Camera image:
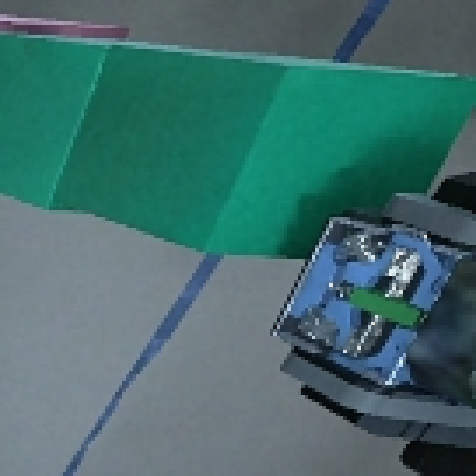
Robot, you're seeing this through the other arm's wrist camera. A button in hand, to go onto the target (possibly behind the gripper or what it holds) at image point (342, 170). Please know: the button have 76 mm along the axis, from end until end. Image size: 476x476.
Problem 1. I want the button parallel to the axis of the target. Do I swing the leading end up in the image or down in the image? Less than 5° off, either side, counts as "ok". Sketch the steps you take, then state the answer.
Leading end at (344, 272)
20 mm back along its center line: (451, 310)
If it were straight, that would be at (445, 305)
The difference has a component of 3.4 px down in the image
At about 5.13 px/mm, that's 3.4 / 5.13 = 0.7 mm
Its tail end leans asin(0.7 / 20) = 2° that way, so its leading end points up in the image
Final answer: ok
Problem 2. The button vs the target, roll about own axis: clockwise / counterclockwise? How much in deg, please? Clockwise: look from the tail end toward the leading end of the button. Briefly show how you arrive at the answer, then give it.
Across its leading end, its midline runs from (311, 335) to (379, 205)
Matched to the target, that would run from (305, 335) to (385, 204)
So it's rolled about 6° counterclockwise
Final answer: 6° counterclockwise
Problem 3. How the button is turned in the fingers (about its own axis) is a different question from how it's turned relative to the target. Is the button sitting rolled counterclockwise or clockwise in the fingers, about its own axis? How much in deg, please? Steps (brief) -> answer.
Across its leading end, its midline runs from (311, 335) to (379, 205)
Square in the fingers, that would run from (304, 335) to (387, 204)
So it's rolled about 7° counterclockwise
Final answer: 7° counterclockwise
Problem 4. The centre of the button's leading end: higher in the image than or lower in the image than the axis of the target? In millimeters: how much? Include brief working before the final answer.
Leading end at (344, 272), target at (342, 170)
Gap along the axis ≈ 10.6 mm
Pushed straight on, it lands at (297, 257)
Its miss has a component of 102.2 px down in the image
Scale that way ≈ 4.54 px/mm
Offset = 102.2 / 4.54 = 22.5 mm
Final answer: 22.5 mm lower
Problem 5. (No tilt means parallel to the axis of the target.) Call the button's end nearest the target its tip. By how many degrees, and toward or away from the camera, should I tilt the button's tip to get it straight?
7 degrees, away from the camera.
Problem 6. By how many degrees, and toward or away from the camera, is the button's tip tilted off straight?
7 degrees, toward the camera.
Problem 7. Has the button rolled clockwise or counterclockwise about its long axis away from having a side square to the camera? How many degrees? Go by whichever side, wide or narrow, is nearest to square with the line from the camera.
20° counterclockwise
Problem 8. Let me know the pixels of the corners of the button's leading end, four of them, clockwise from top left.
(330, 209), (428, 201), (356, 330), (264, 340)
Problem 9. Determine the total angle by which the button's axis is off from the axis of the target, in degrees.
7
